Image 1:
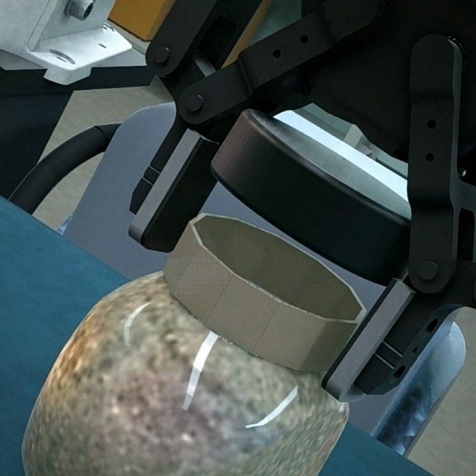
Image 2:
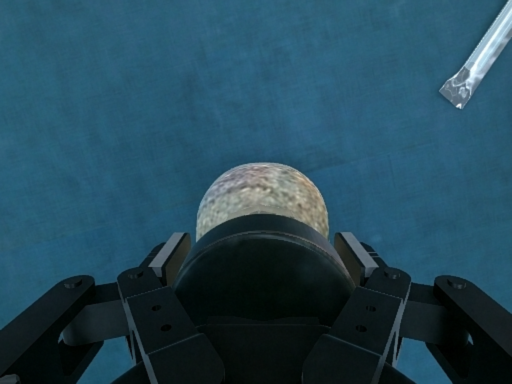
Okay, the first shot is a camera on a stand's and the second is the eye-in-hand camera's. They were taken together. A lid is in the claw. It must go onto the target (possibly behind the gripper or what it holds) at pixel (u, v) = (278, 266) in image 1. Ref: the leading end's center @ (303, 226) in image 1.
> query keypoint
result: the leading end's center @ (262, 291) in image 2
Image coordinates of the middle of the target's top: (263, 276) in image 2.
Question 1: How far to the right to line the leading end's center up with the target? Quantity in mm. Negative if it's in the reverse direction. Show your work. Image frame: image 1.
Leading end at (303, 226), target at (278, 266)
Gap along the axis ≈ 14.3 mm
Pushed straight on, it lands at (280, 267)
Its miss has a component of 1.9 px to the right
Scale that way ≈ 3.41 px/mm
Offset = 1.9 / 3.41 = 0.6 mm
=> -0.6
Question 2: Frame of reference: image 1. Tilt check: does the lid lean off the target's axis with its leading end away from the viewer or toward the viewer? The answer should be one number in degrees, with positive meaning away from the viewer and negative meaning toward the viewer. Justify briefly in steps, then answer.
If it were straight, the lid would be seen about 75° from end-on
It's seen about 82° from end-on
Its rear end leans 82 - 75 = 7° away from the viewer, so its leading end points toward the viewer
=> -7
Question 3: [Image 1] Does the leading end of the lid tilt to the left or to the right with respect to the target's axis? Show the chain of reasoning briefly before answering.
Leading end at (303, 226)
20 mm back along its center line: (340, 168)
If it were straight, that would be at (337, 167)
The difference has a component of 3.7 px to the right
At about 3.48 px/mm, that's 3.7 / 3.48 = 1.1 mm
Its rear end leans asin(1.1 / 20) = 3° that way, so its leading end points to the left
=> Left
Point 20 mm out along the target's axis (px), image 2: (264, 297)
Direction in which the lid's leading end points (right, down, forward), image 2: [0.01, -0.24, 0.97]
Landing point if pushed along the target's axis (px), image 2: (262, 277)
